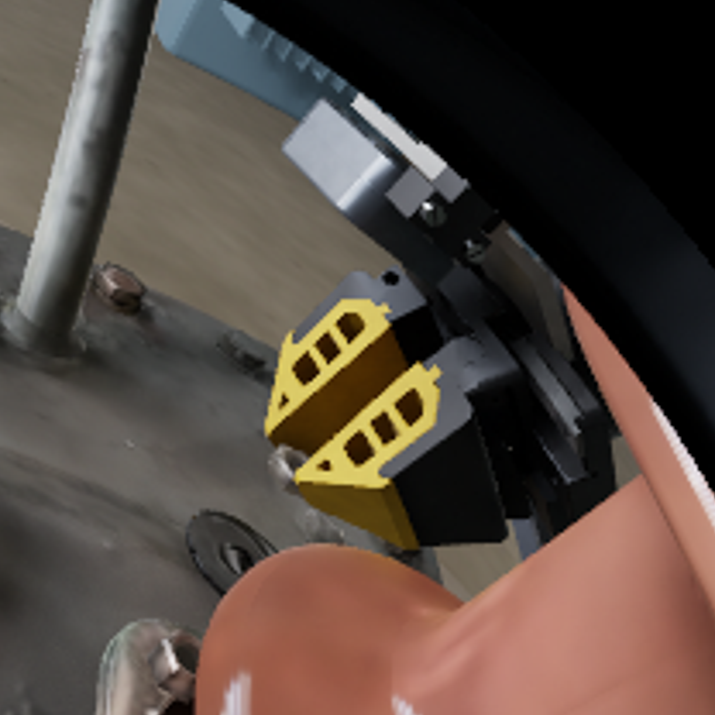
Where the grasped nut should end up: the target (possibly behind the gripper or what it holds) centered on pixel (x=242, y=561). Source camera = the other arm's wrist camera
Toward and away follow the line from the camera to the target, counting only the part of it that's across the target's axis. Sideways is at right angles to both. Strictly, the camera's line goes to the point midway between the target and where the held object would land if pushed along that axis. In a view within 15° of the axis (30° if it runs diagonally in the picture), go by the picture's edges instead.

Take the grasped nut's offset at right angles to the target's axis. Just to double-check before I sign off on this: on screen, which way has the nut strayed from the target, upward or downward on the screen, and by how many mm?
Upward, 8 mm
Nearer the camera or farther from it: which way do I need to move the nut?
Nearer the camera.
